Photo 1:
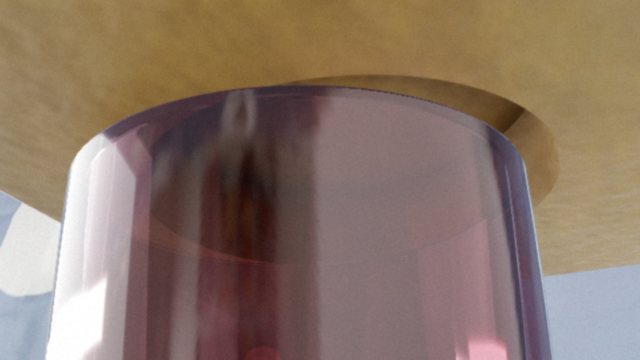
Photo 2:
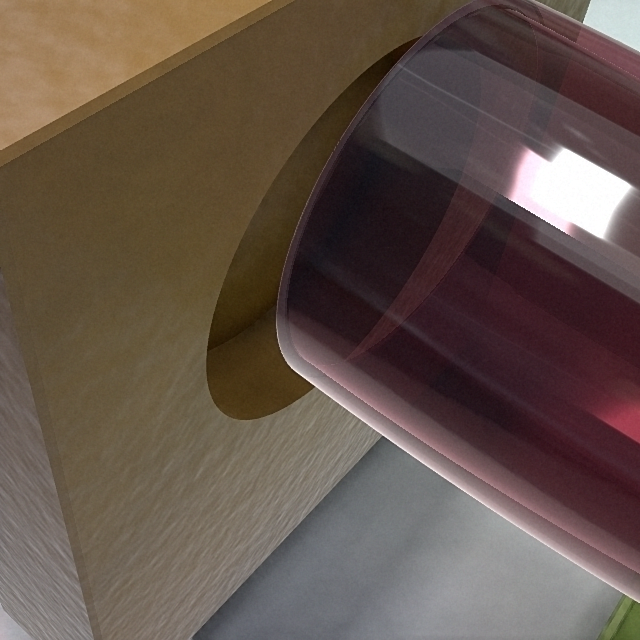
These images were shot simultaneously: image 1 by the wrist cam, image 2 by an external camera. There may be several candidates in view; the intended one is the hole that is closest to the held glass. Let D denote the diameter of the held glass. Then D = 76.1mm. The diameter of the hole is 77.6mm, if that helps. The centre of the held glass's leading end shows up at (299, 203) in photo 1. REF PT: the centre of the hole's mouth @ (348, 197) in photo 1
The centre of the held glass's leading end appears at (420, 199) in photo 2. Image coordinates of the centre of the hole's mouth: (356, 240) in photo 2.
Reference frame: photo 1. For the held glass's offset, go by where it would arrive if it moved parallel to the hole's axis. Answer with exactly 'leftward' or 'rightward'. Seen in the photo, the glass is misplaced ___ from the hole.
leftward

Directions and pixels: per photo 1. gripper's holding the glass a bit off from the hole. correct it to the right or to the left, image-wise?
to the right

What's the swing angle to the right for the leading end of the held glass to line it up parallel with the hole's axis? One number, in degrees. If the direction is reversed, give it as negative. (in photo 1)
-0.6

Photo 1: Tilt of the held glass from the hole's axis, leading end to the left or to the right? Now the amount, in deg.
0.6° right

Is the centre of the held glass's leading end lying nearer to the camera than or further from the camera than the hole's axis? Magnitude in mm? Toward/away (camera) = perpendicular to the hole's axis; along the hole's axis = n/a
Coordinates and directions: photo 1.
9.0 mm nearer

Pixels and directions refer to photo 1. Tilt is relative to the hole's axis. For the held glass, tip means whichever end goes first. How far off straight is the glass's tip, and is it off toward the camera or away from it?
2.8°, toward the camera

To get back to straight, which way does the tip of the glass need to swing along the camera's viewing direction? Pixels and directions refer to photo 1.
Away from the camera

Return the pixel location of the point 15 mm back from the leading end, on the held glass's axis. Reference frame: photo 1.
(301, 287)

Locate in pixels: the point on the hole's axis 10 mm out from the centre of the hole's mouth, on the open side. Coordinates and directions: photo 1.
(351, 246)

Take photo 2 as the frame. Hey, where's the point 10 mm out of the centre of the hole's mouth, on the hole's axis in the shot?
(401, 268)

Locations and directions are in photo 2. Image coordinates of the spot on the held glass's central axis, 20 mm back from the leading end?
(513, 256)

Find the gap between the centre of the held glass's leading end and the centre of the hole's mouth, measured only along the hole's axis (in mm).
5.1

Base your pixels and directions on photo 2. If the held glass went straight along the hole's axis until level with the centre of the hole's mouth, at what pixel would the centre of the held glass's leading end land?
(397, 186)

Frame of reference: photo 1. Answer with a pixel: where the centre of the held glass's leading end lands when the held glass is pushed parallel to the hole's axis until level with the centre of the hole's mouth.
(299, 177)

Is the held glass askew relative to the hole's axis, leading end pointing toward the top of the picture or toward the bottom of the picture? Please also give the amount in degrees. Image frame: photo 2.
0.8° up
